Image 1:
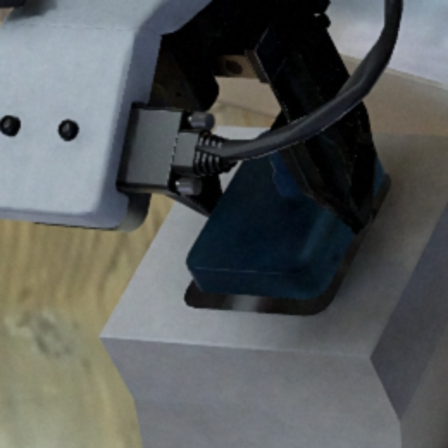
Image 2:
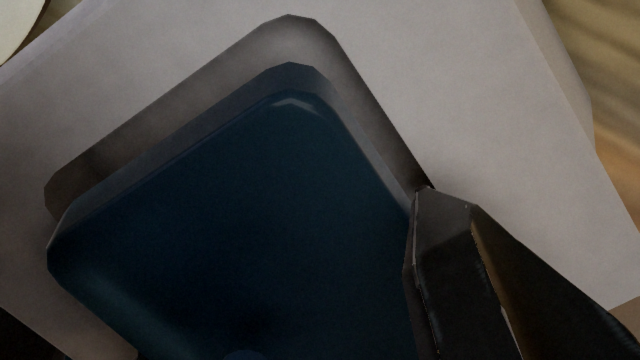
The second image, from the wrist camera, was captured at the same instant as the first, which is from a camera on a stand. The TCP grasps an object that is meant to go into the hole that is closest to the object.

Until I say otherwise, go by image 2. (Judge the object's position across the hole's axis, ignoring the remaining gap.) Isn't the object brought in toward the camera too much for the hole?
No
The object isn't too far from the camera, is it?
Yes, it is.
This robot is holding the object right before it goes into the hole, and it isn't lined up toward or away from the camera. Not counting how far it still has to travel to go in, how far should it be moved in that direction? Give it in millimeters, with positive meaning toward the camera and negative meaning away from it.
+2.4 mm
